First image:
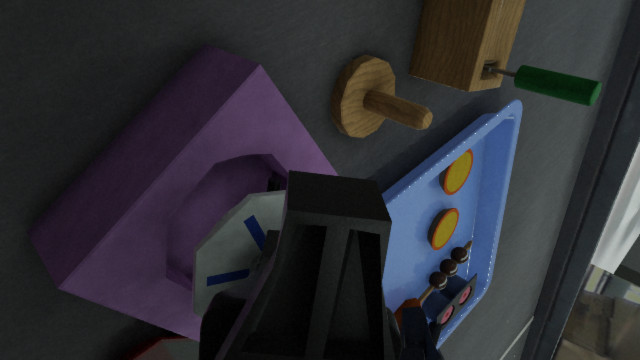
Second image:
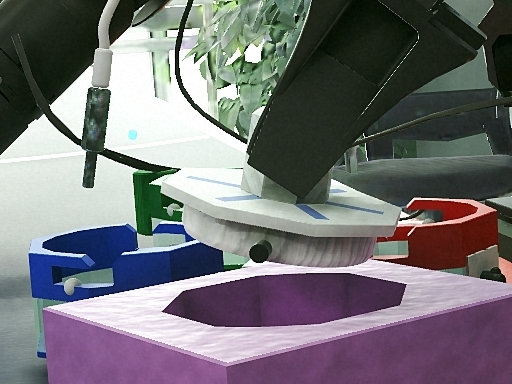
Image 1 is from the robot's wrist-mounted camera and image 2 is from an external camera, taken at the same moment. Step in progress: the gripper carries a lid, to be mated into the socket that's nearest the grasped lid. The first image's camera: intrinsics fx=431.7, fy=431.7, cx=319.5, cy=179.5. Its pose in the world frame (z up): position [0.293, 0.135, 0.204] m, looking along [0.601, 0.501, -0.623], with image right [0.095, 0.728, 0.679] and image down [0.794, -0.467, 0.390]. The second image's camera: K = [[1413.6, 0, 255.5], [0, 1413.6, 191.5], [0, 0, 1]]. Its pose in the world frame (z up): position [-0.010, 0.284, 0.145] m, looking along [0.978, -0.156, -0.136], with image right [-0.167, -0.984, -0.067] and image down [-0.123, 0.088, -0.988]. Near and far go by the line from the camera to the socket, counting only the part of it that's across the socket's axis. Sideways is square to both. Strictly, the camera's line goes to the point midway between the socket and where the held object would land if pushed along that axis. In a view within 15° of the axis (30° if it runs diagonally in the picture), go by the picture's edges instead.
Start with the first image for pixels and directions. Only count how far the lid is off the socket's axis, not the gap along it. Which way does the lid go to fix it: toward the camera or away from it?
Toward the camera, 3.8 mm.
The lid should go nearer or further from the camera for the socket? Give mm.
Nearer, 3.8 mm.
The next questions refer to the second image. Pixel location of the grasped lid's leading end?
[276, 241]
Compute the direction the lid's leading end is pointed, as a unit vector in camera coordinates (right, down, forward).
[-0.16, 0.97, 0.18]
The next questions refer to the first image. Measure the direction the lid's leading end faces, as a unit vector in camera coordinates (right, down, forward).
[-0.50, -0.41, 0.76]
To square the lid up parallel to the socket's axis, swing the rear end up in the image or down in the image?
up
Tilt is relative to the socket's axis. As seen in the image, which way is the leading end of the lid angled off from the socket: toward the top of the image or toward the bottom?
top
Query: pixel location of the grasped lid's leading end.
[263, 248]
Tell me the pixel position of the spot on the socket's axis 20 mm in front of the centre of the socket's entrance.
[261, 246]
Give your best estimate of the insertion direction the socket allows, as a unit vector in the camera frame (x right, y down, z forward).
[-0.68, -0.39, 0.62]
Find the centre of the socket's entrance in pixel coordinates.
[238, 227]
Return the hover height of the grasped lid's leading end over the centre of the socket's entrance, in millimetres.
18.4 mm
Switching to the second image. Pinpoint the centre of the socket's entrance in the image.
[286, 297]
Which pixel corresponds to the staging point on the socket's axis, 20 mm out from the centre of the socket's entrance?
[282, 238]
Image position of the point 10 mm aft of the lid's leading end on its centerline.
[281, 212]
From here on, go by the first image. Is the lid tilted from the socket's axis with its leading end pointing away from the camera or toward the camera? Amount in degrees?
away, 10°
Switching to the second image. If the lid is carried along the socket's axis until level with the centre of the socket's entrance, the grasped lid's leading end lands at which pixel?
[280, 296]
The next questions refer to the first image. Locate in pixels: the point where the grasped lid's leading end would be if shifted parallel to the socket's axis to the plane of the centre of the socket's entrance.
[242, 231]
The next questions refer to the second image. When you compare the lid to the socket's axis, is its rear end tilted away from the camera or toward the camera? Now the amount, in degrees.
toward, 3°
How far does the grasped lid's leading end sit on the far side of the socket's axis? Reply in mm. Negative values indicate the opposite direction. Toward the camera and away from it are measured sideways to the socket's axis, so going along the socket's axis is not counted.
+3.3
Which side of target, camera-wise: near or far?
Far.
